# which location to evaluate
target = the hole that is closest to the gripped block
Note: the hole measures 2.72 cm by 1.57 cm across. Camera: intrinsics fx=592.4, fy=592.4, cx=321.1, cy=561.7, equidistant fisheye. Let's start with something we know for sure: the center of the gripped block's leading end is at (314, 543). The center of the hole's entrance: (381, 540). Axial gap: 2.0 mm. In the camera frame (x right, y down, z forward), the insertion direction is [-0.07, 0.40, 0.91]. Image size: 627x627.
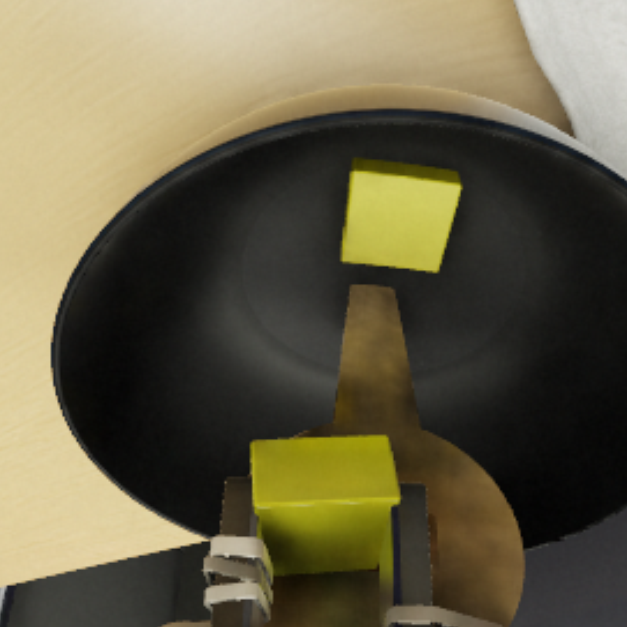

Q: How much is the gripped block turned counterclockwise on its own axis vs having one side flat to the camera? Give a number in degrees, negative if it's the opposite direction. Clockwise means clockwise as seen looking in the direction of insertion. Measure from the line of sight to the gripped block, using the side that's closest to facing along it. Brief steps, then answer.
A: Across its leading end, its midline runs from (256, 547) to (372, 540)
Square to the camera, that would run from (256, 536) to (372, 551)
So it's rolled about 12° counterclockwise
Answer: 12
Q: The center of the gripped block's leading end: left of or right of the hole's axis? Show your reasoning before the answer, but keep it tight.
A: Leading end at (314, 543), hole at (381, 540)
Gap along the axis ≈ 2.0 mm
Pushed straight in, it lands at (314, 547)
Its miss has a component of 63.1 px left
Scale that way ≈ 4.35 px/mm
Offset = 63.1 / 4.35 = 14.5 mm
Answer: Left
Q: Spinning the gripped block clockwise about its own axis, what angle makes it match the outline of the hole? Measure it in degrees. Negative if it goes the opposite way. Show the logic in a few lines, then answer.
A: Across its leading end, its midline runs from (256, 547) to (372, 540)
Matched to the hole, that would run from (256, 540) to (373, 547)
So it's rolled about 7° counterclockwise
Answer: 7
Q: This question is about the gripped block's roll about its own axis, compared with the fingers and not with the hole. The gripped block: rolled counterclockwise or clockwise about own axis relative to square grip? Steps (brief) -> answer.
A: Across its leading end, its midline runs from (256, 547) to (372, 540)
Square in the fingers, that would run from (256, 540) to (373, 546)
So it's rolled about 7° counterclockwise
Answer: Counterclockwise
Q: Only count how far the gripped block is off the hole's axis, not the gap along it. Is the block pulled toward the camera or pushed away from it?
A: pulled
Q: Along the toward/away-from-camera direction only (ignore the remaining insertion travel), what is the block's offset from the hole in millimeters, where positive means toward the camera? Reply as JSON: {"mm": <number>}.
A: {"mm": 6.1}
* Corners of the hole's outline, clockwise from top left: (323, 507), (435, 514), (439, 574), (322, 568)
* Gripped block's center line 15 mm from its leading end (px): (319, 509)
